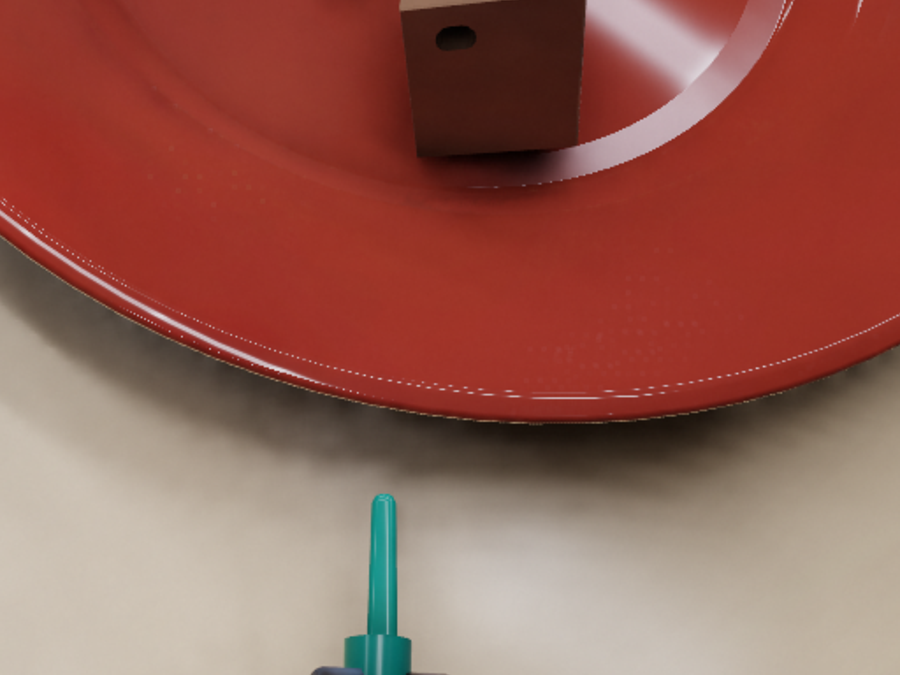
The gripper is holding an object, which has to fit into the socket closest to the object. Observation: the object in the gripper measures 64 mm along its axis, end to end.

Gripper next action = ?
Tilt the object's tail end 5° left and 7° toward the camera, pivoting on its leading end. Move the object 4 mm right. Then guide it straight in.
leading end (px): (383, 494)
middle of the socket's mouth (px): (455, 38)
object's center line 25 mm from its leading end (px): (381, 661)
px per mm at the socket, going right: 6.1
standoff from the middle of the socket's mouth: 84 mm
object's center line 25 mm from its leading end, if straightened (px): (366, 655)
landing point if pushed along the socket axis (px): (433, 39)
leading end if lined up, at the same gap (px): (409, 496)
